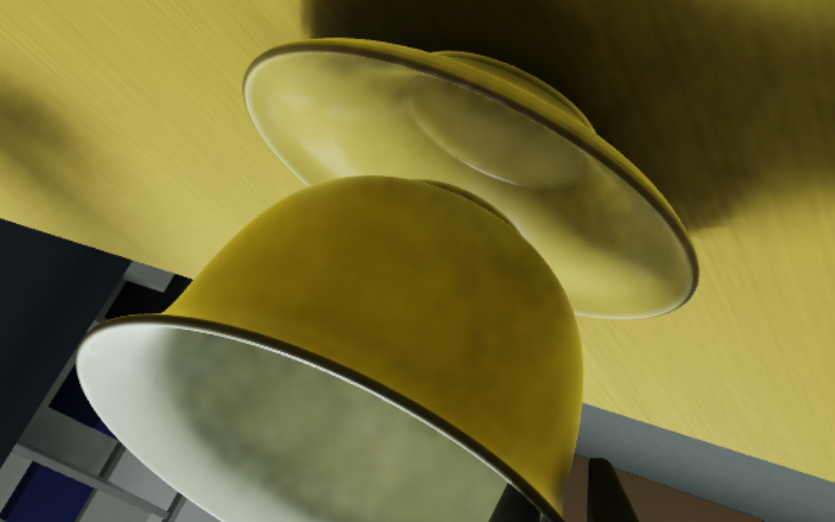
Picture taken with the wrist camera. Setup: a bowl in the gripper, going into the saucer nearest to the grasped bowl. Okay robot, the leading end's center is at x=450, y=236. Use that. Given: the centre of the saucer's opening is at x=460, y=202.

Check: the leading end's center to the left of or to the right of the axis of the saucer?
Right

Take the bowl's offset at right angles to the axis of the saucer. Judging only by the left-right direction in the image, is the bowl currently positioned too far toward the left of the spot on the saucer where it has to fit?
No

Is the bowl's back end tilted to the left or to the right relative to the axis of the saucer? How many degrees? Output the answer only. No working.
0°

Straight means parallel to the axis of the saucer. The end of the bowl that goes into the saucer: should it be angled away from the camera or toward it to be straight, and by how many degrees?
Toward the camera, 15°

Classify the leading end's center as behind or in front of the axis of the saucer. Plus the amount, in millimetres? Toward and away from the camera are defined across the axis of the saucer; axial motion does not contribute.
4.3 mm behind

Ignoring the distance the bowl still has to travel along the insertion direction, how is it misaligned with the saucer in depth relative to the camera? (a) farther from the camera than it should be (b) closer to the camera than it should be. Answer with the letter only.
a
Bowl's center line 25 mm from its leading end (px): x=400, y=339
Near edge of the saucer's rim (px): x=505, y=108
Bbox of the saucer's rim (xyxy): [250, 55, 684, 315]
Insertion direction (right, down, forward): [0.40, -0.82, 0.40]
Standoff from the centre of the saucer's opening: 5.6 mm
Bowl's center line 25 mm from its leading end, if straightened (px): x=395, y=350
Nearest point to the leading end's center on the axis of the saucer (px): x=448, y=227
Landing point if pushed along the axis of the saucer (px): x=462, y=212
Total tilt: 15°
